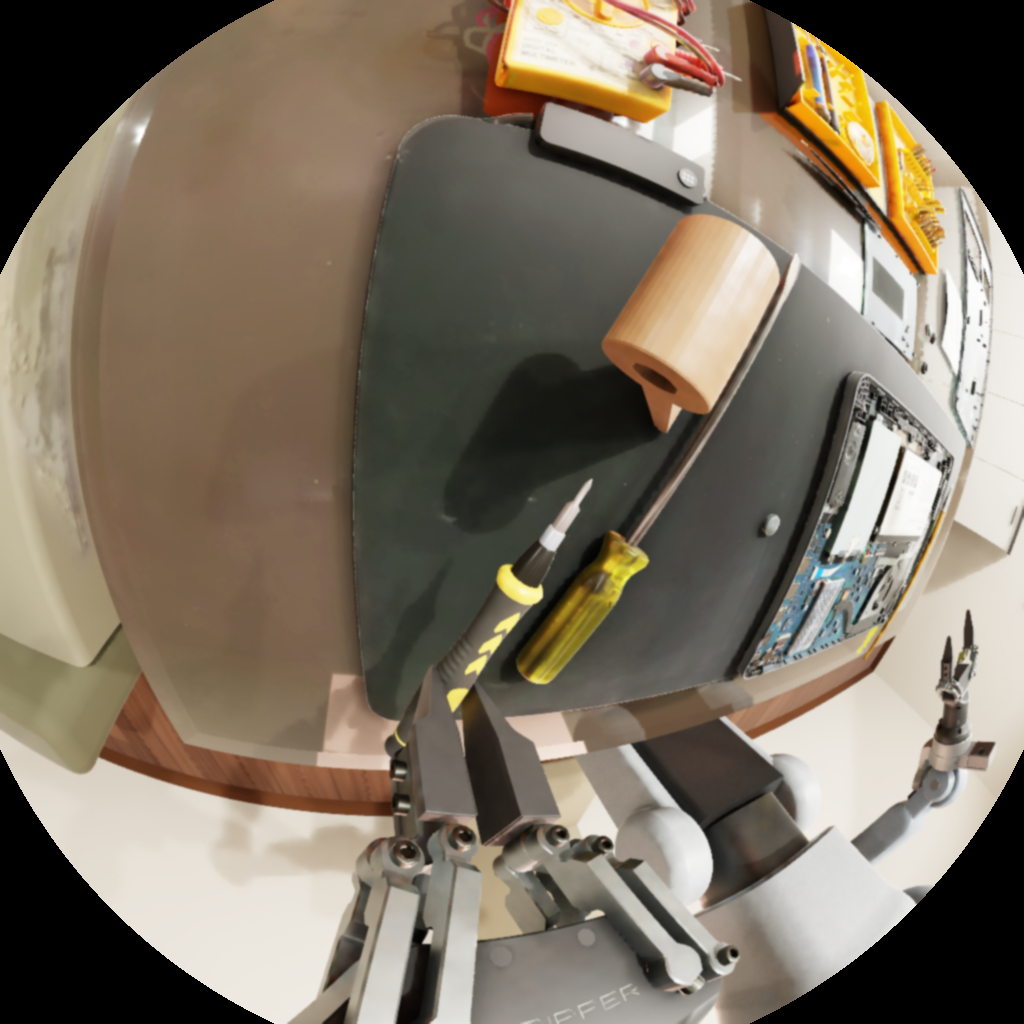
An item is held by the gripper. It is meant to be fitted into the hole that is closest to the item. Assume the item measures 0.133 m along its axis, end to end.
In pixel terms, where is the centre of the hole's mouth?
[654, 378]

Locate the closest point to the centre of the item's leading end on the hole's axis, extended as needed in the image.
[591, 479]

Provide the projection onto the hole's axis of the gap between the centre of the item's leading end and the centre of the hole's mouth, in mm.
31 mm

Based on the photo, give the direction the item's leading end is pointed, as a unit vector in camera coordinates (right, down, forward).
[0.52, -0.81, -0.26]

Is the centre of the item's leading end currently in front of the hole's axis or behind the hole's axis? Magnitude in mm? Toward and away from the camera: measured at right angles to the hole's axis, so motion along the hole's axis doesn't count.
Behind, 2 mm

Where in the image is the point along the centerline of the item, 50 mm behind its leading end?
[495, 618]

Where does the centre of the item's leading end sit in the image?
[591, 478]

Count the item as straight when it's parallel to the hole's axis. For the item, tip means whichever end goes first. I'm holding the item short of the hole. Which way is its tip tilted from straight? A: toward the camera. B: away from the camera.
A

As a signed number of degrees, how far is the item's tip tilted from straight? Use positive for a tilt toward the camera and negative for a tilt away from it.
+2°

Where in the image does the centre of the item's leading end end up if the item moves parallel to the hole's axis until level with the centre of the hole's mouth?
[654, 380]

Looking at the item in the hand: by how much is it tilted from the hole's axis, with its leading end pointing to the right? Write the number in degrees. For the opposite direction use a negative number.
1

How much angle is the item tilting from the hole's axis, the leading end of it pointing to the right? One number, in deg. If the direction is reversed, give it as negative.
1
